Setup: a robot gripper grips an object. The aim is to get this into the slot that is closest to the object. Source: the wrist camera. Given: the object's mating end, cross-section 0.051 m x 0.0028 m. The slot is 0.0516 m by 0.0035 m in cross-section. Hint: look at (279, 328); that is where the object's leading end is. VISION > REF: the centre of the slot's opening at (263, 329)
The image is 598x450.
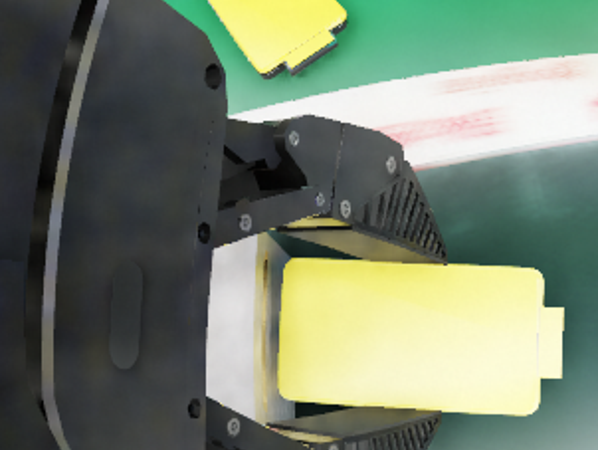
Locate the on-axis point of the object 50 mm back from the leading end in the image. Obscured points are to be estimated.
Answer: (410, 336)
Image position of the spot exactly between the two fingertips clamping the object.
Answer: (411, 336)
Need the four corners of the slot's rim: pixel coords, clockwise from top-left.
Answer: (264, 257), (267, 260), (266, 403), (263, 402)
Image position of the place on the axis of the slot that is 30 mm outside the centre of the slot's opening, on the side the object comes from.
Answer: (342, 325)
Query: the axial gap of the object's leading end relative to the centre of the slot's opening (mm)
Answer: 5.0 mm
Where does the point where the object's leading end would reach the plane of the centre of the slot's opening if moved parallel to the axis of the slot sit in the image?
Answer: (267, 328)
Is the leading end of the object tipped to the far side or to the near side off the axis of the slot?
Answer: far side
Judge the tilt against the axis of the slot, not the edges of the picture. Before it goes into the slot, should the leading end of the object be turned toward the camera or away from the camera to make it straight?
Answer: toward
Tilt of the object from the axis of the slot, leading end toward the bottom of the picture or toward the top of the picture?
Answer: up
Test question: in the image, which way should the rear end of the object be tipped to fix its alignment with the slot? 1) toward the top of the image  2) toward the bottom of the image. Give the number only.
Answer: 1
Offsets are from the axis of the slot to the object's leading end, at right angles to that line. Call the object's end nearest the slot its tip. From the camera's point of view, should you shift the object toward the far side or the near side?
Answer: The near side
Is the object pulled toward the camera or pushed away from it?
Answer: pushed
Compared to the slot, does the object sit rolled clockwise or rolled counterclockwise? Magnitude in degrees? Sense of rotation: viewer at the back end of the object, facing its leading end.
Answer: counterclockwise, 9°
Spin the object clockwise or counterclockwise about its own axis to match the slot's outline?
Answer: clockwise
